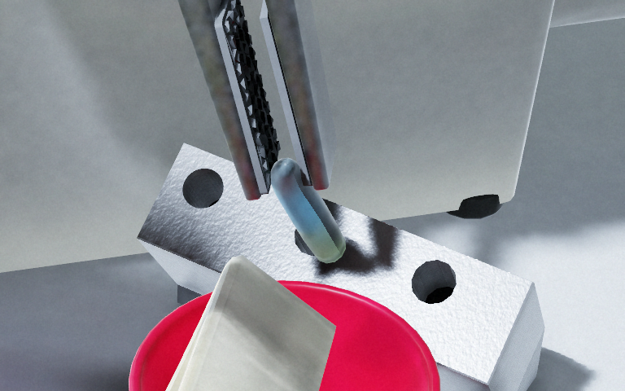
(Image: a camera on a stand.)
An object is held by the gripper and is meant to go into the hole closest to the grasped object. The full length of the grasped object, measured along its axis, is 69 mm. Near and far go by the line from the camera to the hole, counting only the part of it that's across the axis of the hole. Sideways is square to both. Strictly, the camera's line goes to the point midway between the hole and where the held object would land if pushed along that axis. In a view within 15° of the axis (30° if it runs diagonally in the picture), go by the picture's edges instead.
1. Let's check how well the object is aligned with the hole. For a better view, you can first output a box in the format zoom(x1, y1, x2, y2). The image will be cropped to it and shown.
zoom(260, 180, 400, 320)
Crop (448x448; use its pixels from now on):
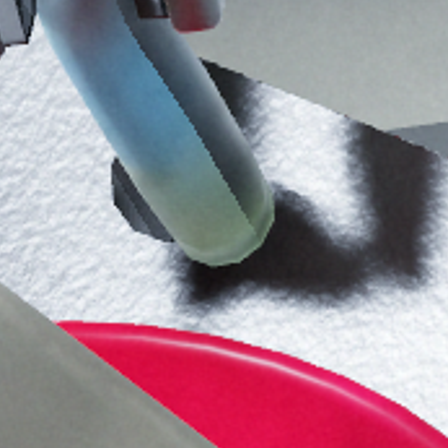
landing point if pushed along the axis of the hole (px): (226, 221)
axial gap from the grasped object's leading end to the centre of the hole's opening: 1.5 mm
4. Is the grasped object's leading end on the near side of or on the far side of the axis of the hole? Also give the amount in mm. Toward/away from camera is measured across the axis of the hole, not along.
near side, 6.1 mm
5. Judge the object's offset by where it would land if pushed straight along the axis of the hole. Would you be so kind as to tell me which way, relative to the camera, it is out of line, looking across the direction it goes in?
Toward the camera
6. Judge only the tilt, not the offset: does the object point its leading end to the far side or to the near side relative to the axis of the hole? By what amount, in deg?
near side, 4 degrees
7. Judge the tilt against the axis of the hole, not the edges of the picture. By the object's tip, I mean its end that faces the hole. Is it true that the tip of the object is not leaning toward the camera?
No
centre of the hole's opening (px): (180, 173)
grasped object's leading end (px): (223, 216)
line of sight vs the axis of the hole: 20 degrees
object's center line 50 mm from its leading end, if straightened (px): (123, 40)
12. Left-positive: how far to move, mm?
1.5 mm
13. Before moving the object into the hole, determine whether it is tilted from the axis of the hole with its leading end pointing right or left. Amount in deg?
right, 1 degree
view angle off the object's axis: 23 degrees
